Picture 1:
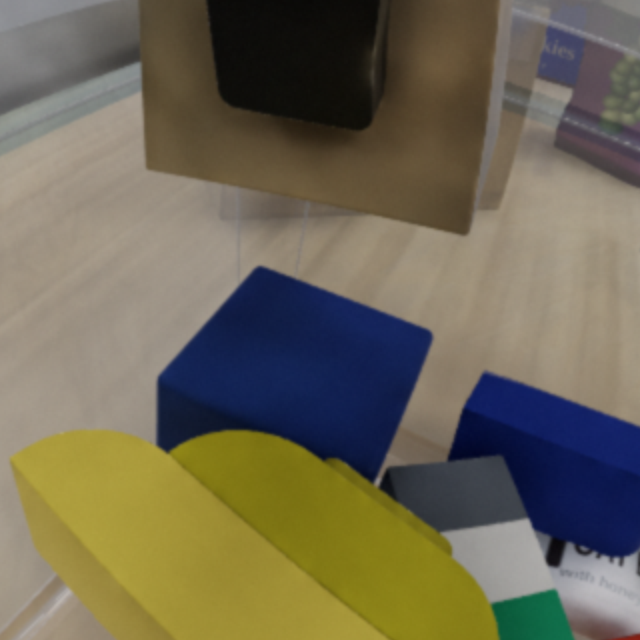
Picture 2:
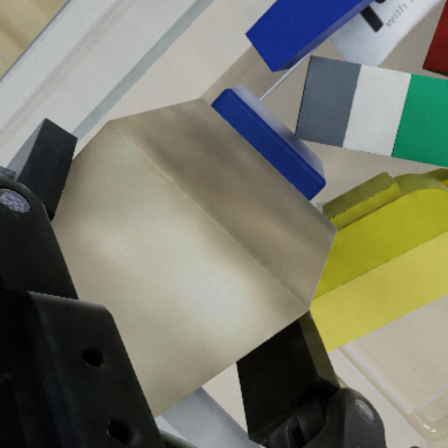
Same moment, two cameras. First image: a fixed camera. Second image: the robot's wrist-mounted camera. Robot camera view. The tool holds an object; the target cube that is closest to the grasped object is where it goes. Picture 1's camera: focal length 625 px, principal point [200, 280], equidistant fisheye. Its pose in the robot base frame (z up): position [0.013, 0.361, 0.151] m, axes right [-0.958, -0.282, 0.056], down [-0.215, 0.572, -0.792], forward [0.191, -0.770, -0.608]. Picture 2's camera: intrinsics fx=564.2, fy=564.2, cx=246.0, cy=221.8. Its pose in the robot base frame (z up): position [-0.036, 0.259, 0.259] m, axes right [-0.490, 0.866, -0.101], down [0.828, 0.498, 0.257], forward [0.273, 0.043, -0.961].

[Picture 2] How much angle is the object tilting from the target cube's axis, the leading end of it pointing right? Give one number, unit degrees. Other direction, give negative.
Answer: 9

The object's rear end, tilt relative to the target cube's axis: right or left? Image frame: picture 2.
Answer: left

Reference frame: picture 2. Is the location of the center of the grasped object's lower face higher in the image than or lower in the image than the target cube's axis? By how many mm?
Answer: 1 mm lower

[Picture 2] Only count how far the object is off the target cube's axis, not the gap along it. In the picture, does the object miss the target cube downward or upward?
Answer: It misses downward in the picture.

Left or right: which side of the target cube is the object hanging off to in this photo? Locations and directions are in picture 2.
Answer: left

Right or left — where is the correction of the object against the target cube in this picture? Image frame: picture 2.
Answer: Right

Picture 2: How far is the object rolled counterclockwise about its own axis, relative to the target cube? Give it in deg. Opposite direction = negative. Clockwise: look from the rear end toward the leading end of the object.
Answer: -4

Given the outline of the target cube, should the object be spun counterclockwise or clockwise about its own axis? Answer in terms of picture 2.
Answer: counterclockwise

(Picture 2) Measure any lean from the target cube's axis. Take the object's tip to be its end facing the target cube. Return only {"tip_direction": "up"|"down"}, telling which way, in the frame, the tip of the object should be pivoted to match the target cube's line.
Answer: {"tip_direction": "down"}

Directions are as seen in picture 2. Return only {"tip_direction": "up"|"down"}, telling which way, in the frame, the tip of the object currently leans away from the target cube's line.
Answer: {"tip_direction": "up"}
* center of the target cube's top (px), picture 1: [308, 351]
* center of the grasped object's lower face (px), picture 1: [340, 150]
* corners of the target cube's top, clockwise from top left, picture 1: [257, 260], [436, 328], [376, 476], [153, 376]
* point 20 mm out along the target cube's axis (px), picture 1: [324, 282]
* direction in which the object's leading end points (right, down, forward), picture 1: [0.05, 0.87, 0.50]
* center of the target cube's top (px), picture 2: [231, 185]
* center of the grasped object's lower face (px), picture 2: [202, 222]
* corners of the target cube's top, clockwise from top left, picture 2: [227, 86], [328, 184], [234, 276], [137, 186]
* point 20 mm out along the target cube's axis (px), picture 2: [223, 196]
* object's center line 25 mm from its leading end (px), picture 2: [169, 255]
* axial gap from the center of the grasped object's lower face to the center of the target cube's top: 49 mm
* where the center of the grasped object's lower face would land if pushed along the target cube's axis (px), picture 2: [225, 188]
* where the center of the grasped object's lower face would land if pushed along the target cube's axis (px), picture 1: [300, 346]

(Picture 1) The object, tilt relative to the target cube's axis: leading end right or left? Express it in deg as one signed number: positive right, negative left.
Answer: 8

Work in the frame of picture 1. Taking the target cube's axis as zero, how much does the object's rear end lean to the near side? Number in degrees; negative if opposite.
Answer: -6

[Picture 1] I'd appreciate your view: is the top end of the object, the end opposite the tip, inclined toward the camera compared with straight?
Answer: No
